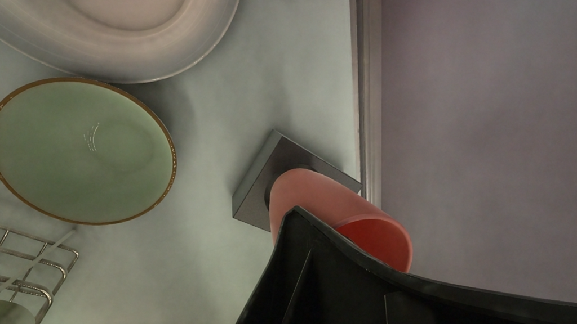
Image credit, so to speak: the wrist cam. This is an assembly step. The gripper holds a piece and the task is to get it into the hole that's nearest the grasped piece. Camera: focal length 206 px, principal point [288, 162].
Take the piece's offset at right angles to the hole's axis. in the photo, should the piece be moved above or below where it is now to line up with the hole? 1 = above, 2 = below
2
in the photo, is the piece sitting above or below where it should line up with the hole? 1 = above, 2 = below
1
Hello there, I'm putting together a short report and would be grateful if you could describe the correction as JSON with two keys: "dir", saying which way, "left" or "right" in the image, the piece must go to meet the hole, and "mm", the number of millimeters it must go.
{"dir": "right", "mm": 6.0}
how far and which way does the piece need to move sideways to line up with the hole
6.0 mm right
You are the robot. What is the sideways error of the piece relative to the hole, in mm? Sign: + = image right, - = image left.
-6.0 mm
